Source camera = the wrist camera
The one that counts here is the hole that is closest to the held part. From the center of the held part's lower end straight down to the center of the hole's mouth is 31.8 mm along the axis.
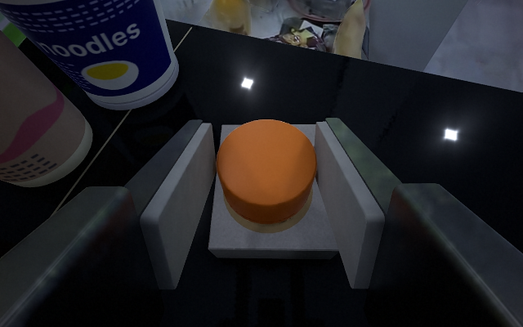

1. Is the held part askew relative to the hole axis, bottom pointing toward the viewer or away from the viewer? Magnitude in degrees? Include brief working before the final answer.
If it were straight, the held part would be seen about 25° from end-on
It's seen about 25° from end-on
Its upper end leans 25 - 25 = 0°
=> 0°
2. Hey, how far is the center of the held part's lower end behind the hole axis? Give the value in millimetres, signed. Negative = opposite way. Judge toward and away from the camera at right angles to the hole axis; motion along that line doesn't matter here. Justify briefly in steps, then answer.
Bottom at (266, 181), hole at (267, 188)
Gap along the axis ≈ 31.8 mm
Pushed straight in, it lands at (267, 209)
Its miss has a component of 20.8 px toward the viewer
Scale that way ≈ 1.94 px/mm
Offset = 20.8 / 1.94 = 10.7 mm
=> -10.7
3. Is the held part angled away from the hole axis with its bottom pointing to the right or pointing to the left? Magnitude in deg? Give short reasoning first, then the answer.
Bottom at (266, 181)
10 mm back along its center line: (266, 169)
If it were straight, that would be at (266, 169)
The difference has a component of 0.4 px to the right
At about 2.96 px/mm, that's 0.4 / 2.96 = 0.1 mm
Its upper end leans asin(0.1 / 10) = 1° that way, so its bottom points to the left
=> Left, 1°
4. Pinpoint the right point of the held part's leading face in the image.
(310, 180)
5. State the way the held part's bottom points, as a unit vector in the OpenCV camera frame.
[0.02, 0.48, 0.87]
